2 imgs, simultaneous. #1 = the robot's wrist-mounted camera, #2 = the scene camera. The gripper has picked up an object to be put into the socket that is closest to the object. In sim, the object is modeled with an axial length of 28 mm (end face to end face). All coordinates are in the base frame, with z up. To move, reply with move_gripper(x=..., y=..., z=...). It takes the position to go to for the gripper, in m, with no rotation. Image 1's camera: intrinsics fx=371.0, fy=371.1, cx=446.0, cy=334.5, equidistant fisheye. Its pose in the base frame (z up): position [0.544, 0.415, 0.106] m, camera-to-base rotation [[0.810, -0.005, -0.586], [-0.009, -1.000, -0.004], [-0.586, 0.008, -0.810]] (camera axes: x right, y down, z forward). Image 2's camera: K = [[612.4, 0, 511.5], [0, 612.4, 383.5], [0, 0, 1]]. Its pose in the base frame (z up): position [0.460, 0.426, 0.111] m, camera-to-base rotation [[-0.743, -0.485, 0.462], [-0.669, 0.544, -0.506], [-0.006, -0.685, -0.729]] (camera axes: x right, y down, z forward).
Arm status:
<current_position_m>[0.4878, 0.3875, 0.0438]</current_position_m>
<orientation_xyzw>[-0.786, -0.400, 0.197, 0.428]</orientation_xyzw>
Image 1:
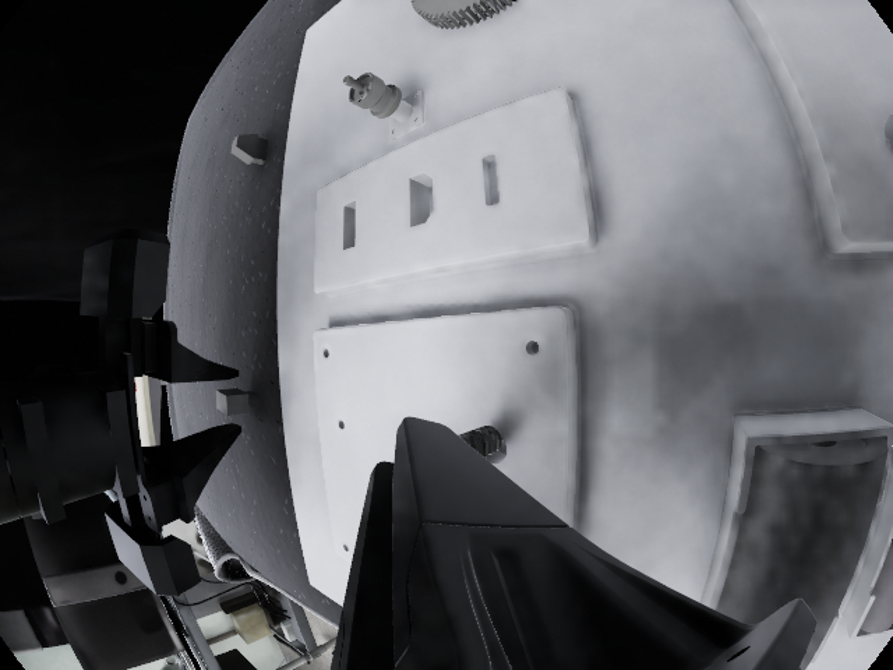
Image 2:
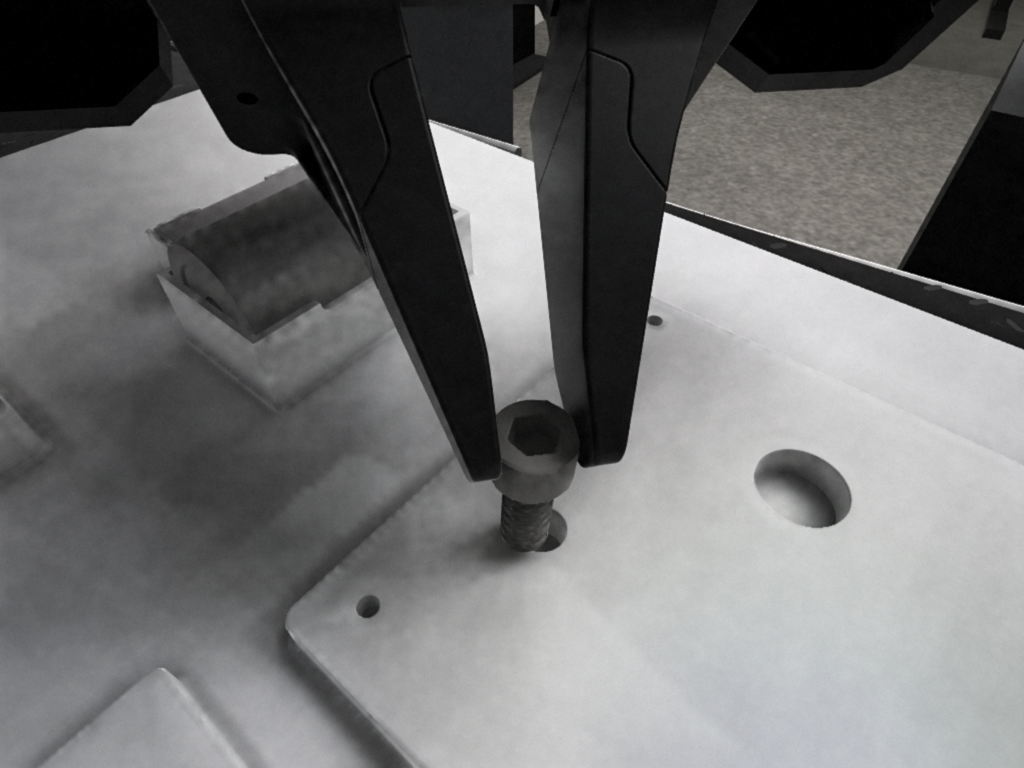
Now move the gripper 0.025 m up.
move_gripper(x=0.4878, y=0.3875, z=0.0688)

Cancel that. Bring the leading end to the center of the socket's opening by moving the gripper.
move_gripper(x=0.4871, y=0.3836, z=0.0406)
